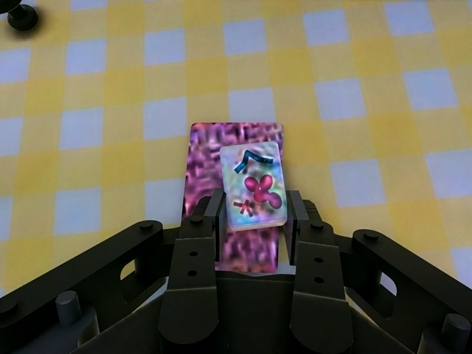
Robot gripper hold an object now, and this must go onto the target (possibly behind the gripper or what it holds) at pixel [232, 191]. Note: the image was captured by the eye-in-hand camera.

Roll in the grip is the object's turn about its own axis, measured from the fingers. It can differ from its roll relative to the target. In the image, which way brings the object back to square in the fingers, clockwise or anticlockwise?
clockwise
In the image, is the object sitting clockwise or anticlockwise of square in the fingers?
anticlockwise
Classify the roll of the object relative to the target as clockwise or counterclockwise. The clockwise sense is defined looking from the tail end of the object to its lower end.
Counterclockwise
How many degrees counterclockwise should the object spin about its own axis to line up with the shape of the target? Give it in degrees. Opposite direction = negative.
-9.4
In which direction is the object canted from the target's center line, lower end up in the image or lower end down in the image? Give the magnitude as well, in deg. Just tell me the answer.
Down, 0.3°
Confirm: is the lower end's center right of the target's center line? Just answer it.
Yes
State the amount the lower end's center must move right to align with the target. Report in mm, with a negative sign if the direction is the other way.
-11.8
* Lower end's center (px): [253, 191]
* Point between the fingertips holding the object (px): [255, 210]
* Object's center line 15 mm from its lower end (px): [253, 184]
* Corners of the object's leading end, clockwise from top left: [222, 159], [274, 152], [285, 225], [230, 231]
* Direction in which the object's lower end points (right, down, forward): [0.06, 0.27, 0.96]
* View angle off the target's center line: 13.1°
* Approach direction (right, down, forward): [0.06, 0.26, 0.96]
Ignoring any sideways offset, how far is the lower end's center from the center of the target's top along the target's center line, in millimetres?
Can't tell exactly when looking along the axis: roughly 0 to 19 mm. A side view would settle it.
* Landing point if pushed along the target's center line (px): [253, 192]
